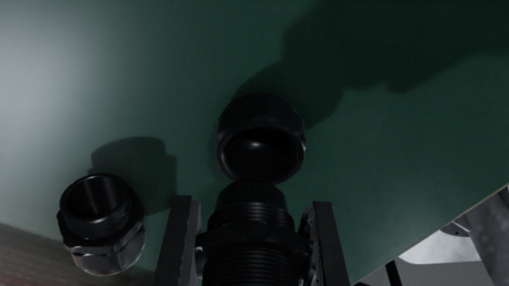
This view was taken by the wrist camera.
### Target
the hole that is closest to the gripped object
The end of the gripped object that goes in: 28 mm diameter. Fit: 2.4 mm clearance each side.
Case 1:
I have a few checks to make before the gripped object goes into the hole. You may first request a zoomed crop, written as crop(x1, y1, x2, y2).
crop(160, 66, 380, 286)
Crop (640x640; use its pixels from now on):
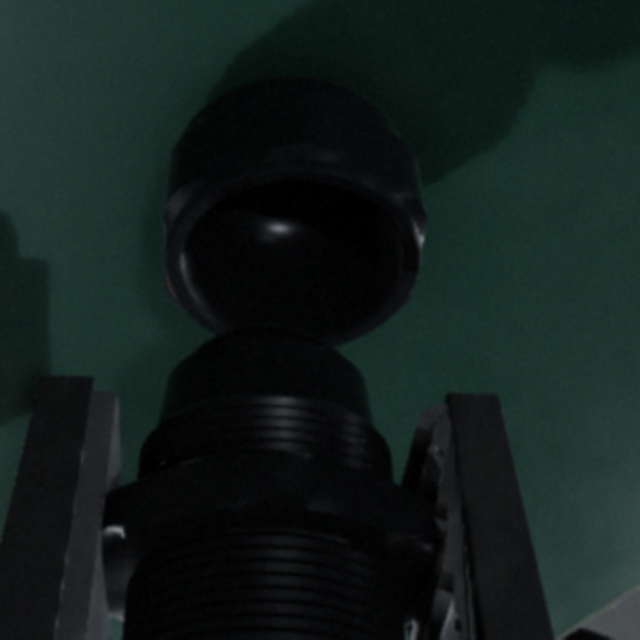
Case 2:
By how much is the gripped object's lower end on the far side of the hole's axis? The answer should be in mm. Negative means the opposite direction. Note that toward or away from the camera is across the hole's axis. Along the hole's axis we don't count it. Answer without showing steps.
1.5
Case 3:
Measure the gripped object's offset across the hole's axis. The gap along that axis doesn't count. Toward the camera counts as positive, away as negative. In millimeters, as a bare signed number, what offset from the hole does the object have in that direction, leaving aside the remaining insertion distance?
-1.5
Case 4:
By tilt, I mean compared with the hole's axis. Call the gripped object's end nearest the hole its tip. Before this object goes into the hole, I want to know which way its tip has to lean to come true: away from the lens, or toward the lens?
Away from the lens
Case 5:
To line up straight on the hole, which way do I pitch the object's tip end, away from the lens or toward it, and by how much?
Away from the lens, 7°
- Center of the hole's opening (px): x=293, y=268
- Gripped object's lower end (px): x=266, y=367
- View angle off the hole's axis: 44°
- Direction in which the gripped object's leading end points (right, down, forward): [0.00, -0.75, 0.66]
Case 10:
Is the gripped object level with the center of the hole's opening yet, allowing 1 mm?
No
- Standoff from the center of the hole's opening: 17.9 mm
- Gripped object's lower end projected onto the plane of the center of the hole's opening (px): x=265, y=275
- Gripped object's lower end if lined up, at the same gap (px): x=296, y=359
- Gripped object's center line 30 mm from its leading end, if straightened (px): x=268, y=561
